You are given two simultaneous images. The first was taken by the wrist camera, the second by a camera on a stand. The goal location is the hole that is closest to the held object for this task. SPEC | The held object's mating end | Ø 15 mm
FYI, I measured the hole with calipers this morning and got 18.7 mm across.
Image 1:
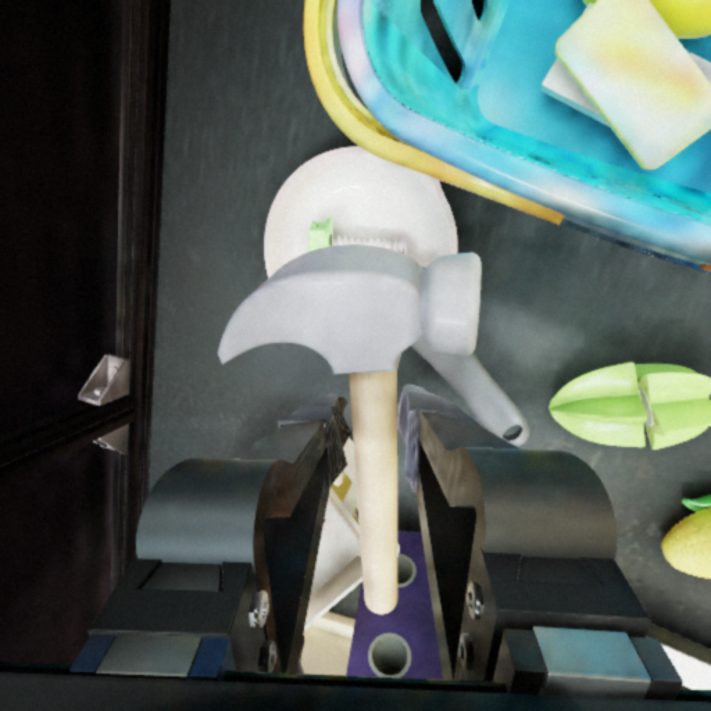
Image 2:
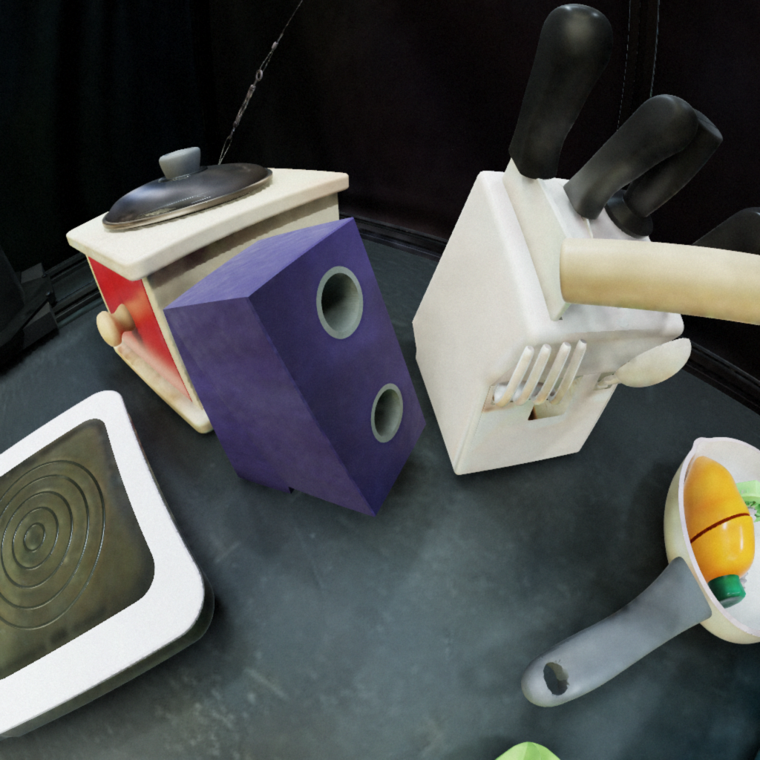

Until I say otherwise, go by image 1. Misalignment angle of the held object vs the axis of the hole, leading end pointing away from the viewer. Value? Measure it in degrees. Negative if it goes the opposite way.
0
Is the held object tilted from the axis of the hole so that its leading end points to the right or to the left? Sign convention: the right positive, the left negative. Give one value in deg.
-2
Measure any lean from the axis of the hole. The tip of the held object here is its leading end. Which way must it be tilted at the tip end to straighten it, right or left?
right
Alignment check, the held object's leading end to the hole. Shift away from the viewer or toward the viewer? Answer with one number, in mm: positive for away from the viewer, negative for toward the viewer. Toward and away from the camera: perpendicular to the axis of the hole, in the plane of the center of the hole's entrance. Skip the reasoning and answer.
8
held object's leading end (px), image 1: (381, 598)
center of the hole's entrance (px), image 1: (389, 655)
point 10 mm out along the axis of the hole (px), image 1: (388, 645)
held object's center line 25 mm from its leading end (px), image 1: (379, 563)
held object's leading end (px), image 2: (562, 270)
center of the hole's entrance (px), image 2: (341, 302)
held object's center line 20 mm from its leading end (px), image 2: (649, 275)
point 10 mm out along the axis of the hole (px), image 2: (367, 301)
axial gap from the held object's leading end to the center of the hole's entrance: 66 mm
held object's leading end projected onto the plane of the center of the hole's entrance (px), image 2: (330, 281)
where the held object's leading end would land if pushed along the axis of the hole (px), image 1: (389, 672)
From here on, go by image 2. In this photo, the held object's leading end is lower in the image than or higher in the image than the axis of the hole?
higher
